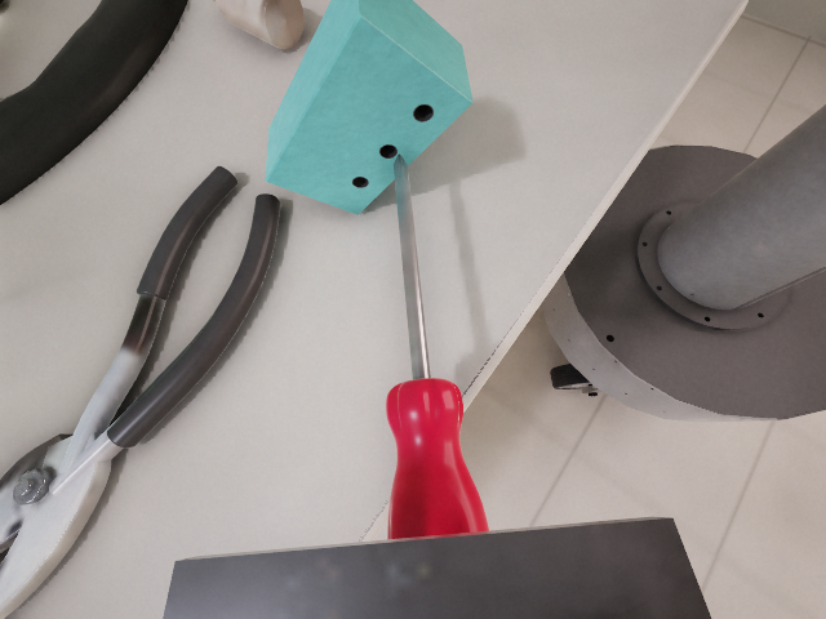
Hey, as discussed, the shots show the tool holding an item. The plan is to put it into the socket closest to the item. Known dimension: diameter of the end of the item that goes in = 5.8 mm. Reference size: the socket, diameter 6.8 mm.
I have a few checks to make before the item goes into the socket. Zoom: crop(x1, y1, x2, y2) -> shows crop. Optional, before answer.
crop(340, 120, 470, 250)
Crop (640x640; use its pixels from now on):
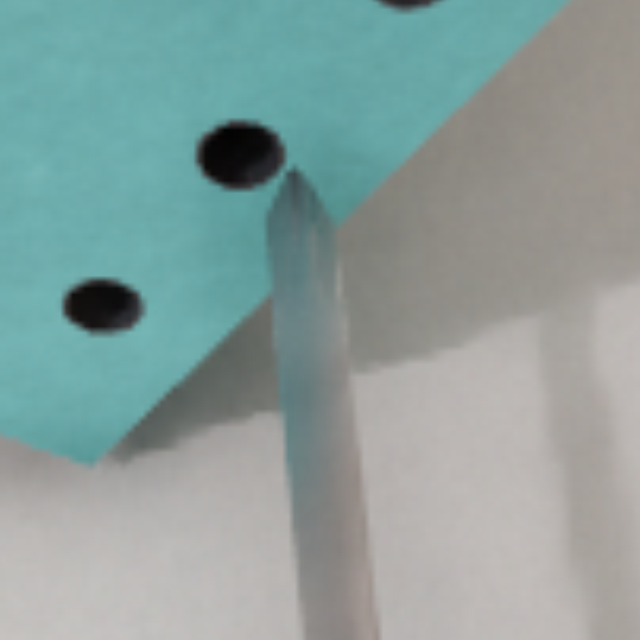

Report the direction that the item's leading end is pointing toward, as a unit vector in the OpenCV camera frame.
[-0.09, -0.93, 0.35]

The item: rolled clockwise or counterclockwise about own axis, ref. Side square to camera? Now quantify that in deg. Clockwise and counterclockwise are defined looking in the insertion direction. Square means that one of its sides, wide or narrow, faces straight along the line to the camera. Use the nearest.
Hard to tell from this view: probably between 13° counterclockwise and 41° counterclockwise. A closer look or another angle would help.

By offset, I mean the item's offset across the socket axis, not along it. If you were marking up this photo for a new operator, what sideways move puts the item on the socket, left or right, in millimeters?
Left, 4.4 mm

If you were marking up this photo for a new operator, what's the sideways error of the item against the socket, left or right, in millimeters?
Right, 4.4 mm

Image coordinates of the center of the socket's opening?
[240, 156]

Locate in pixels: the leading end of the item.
[294, 173]

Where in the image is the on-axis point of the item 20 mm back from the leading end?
[313, 369]

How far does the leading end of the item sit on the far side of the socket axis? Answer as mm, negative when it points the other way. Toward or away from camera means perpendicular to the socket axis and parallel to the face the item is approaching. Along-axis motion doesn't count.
-0.2

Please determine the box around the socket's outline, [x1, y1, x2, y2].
[199, 124, 281, 186]

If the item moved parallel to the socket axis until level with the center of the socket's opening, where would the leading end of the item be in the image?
[292, 150]
